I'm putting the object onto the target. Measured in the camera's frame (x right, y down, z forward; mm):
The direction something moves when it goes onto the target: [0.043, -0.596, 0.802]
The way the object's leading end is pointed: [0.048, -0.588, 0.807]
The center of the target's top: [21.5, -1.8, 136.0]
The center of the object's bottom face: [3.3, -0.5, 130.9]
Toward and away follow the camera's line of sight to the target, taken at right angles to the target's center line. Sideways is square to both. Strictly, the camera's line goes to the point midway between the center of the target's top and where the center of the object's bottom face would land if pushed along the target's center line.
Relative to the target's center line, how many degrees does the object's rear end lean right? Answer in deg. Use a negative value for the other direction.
0

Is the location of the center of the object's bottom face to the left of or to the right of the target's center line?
Left

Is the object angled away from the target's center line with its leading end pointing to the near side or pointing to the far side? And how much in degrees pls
1° to the far side

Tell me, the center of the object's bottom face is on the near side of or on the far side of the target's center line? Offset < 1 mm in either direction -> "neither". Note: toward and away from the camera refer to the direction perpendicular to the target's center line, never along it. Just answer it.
Near side
